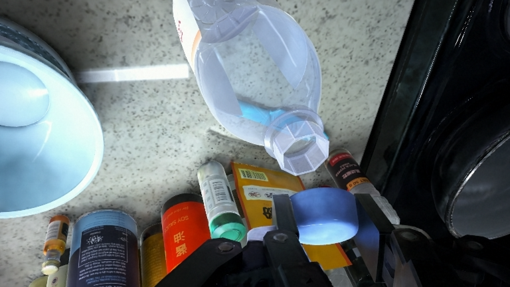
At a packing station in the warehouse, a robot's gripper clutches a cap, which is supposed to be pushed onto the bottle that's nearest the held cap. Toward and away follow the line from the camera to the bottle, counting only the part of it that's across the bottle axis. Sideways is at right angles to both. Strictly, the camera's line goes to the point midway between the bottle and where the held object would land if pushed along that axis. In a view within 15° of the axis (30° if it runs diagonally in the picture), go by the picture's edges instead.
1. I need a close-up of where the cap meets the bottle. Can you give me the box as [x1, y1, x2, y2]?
[230, 70, 400, 240]
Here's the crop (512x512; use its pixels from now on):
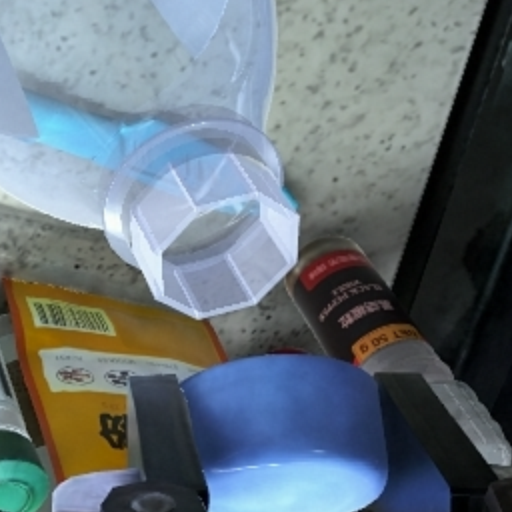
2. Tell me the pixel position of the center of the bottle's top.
(227, 258)
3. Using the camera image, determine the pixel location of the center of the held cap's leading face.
(270, 399)
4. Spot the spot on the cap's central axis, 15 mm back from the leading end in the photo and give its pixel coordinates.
(281, 495)
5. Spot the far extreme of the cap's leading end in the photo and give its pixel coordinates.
(299, 435)
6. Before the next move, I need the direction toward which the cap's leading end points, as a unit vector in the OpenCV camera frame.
[-0.01, -0.84, 0.55]
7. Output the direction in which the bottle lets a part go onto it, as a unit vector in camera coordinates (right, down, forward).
[-0.27, -0.60, 0.75]
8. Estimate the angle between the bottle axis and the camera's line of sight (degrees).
46.5 deg
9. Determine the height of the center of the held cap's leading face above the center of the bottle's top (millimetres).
22.6 mm
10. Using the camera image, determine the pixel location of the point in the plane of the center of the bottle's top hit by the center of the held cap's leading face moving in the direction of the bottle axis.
(217, 302)
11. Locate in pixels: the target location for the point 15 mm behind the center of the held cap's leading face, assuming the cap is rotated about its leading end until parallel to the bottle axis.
(312, 475)
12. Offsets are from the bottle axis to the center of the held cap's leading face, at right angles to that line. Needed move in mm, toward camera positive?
8.2 mm
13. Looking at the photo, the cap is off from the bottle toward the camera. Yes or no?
No
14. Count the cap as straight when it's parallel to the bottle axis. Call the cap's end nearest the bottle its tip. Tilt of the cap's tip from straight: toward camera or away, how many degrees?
Toward, 10.7°
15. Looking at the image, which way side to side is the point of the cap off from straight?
Right
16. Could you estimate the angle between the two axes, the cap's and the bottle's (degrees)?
23.1 deg
